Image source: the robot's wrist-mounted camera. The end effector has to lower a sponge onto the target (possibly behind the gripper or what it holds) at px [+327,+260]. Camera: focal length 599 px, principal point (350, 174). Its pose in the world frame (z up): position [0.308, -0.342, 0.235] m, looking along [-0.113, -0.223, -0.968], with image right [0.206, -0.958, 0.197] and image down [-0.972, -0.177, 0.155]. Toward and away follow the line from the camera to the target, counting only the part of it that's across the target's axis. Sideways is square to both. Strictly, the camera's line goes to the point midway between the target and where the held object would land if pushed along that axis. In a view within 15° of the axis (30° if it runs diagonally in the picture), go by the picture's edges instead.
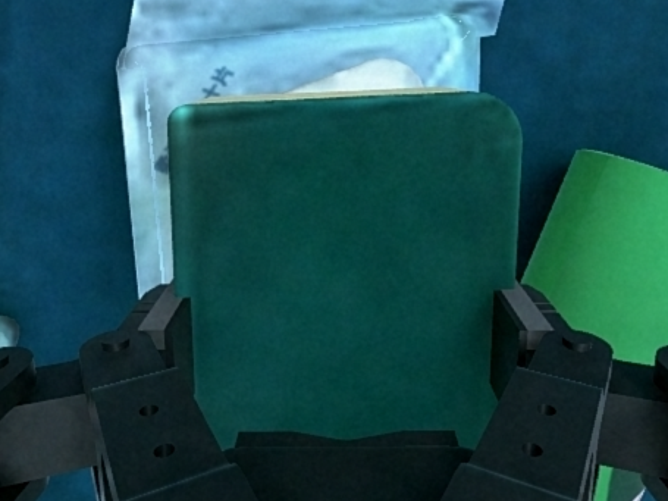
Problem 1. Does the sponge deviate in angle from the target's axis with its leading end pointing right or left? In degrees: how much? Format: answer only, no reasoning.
7 deg right
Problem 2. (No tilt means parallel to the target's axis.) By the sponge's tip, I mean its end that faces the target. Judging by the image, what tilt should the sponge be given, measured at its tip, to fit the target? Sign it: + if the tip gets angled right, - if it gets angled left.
-7°
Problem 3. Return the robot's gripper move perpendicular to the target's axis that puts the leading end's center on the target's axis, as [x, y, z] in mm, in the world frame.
[0.3, 0.3, 0.0]
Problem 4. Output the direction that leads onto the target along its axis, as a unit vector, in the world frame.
[0.00, 0.00, -1.00]
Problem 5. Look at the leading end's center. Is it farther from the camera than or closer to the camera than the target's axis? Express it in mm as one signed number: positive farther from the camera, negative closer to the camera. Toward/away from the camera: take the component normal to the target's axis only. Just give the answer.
0.4
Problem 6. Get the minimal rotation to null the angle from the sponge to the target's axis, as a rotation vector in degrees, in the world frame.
[7, 3, 0]
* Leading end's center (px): (338, 281)
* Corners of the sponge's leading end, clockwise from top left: (194, 87), (477, 87), (463, 448), (210, 459)
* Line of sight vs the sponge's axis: 20 deg
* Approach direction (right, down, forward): [-0.20, -0.15, 0.97]
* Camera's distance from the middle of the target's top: 18.7 cm
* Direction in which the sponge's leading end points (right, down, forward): [-0.07, -0.17, 0.98]
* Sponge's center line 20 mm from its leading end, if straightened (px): (352, 307)
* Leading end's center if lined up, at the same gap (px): (337, 280)
